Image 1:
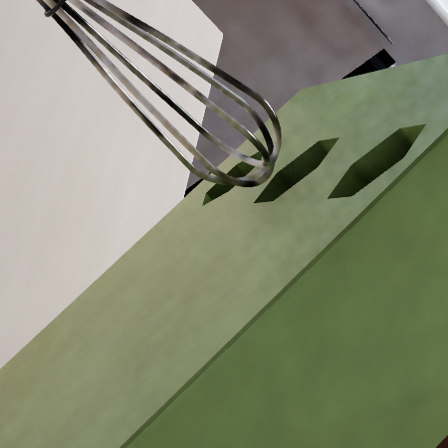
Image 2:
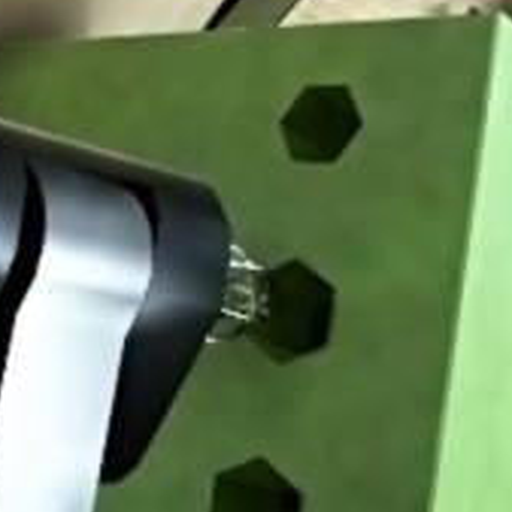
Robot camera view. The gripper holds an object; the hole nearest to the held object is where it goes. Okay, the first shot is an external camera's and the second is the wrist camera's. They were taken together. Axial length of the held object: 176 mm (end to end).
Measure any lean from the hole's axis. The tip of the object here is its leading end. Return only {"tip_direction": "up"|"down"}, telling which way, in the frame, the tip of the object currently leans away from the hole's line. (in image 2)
{"tip_direction": "up"}

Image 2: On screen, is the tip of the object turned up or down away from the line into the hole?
up

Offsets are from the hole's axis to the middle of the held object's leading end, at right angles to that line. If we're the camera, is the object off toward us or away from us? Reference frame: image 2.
away from us

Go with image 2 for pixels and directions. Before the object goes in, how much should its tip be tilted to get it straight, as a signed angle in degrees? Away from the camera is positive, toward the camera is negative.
+10°
